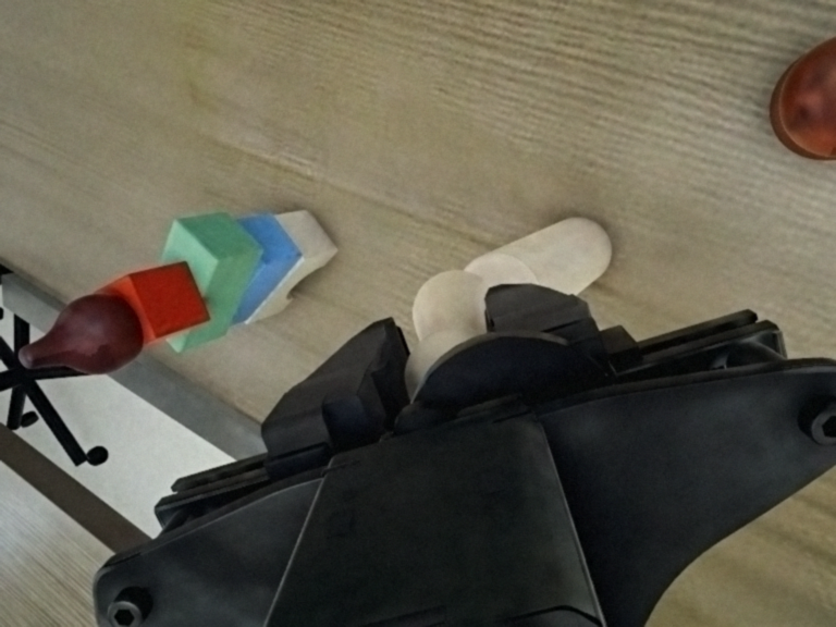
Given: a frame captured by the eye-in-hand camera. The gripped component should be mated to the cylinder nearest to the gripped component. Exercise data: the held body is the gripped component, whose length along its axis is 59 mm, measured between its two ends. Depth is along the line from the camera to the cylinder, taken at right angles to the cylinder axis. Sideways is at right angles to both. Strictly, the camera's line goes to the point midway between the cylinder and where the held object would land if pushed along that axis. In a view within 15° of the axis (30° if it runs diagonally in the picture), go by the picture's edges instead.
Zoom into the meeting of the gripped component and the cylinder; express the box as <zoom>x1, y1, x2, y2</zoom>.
<zoom>330, 110, 630, 410</zoom>
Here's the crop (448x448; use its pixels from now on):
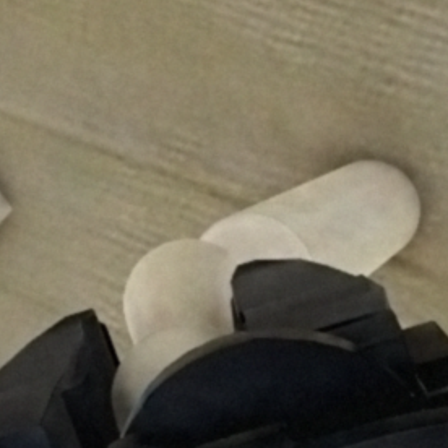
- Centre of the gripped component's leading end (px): (189, 302)
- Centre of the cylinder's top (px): (248, 282)
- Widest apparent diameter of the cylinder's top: 137 px
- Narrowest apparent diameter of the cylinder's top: 123 px
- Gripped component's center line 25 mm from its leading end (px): (188, 344)
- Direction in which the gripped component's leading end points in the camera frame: [0.06, -0.27, 0.96]
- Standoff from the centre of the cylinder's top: 29 mm
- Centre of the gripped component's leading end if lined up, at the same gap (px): (187, 319)
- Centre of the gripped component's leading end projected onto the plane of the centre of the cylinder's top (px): (250, 267)
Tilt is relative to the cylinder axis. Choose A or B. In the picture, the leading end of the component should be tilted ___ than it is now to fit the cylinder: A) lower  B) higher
A
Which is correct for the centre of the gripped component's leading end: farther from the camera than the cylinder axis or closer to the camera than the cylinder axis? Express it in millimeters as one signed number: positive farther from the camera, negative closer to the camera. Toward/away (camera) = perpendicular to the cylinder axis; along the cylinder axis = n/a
-2
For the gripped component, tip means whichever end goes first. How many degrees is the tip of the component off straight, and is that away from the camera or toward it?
23°, away from the camera
